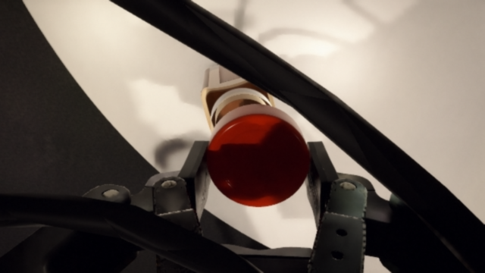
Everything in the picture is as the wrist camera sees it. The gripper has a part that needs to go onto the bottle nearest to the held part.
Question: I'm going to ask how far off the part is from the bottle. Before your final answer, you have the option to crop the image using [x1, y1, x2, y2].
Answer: [160, 50, 330, 220]
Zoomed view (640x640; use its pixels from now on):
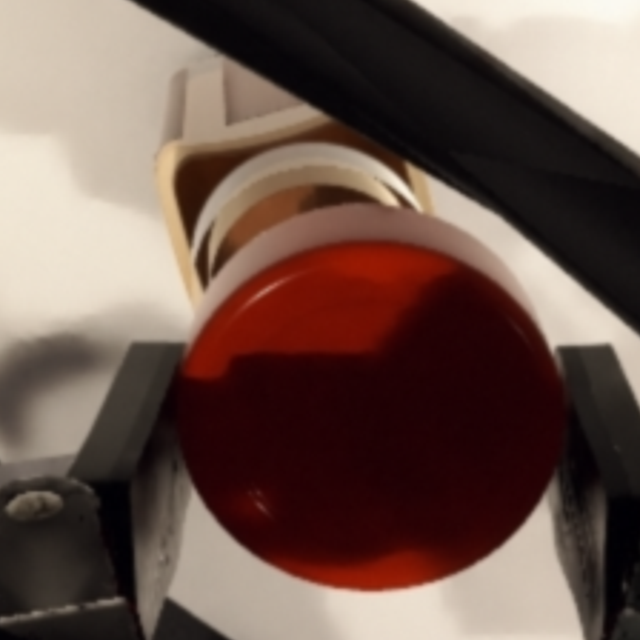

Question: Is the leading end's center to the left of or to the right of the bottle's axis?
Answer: right

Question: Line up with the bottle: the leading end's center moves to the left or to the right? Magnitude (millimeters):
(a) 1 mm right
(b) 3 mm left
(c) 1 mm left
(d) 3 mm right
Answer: b

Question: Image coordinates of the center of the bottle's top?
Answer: (319, 291)

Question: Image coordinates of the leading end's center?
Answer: (365, 376)

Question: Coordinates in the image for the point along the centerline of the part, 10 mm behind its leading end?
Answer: (367, 411)

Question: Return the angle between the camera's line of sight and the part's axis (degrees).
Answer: 24

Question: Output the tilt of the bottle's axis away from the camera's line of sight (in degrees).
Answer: 20

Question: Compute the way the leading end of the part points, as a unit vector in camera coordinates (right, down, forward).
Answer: [0.01, -0.37, 0.93]

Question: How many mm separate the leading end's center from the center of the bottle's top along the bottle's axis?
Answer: 36 mm

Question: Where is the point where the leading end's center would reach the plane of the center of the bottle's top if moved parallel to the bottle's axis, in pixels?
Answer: (340, 280)

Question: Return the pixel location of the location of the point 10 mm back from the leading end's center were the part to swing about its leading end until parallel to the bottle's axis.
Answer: (374, 410)
